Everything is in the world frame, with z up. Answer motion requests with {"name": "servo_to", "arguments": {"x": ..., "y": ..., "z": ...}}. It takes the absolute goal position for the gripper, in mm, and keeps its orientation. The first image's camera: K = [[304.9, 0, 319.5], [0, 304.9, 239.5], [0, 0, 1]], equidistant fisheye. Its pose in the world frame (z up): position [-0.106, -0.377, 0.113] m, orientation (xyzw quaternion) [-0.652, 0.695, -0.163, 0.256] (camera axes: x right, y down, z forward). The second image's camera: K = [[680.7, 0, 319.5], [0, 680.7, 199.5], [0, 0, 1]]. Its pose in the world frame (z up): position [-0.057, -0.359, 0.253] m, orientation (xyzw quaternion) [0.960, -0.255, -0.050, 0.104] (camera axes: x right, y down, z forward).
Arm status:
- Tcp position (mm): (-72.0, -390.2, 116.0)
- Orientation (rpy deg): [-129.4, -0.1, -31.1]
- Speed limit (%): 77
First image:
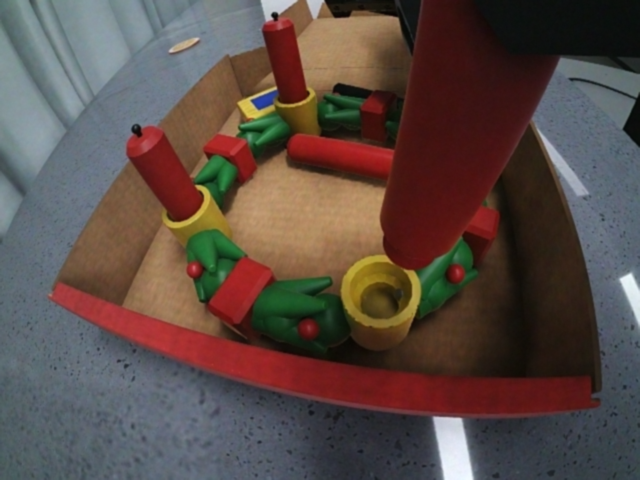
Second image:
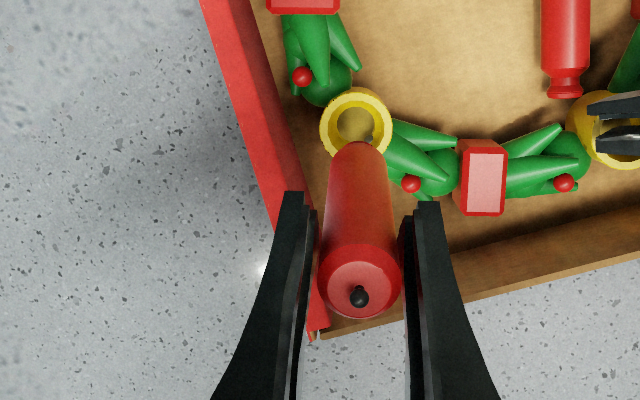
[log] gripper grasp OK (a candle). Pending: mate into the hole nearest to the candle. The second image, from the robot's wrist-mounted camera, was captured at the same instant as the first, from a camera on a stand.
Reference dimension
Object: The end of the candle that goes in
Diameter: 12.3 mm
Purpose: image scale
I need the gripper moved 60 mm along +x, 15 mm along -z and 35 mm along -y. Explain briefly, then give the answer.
Now at (-72.0, -390.2, 116.0)
Move by (60.0, -35.0, -15.0)
x: -72.0 + 60.0 = -12.0
y: -390.2 - 35.0 = -425.2
z: 116.0 - 15.0 = 101.0
Answer: {"name": "servo_to", "arguments": {"x": -12.0, "y": -425.2, "z": 101.0}}
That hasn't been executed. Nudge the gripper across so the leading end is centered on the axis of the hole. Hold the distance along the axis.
{"name": "servo_to", "arguments": {"x": -69.7, "y": -385.0, "z": 116.0}}
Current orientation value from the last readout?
[-129.4, -0.1, -31.1]
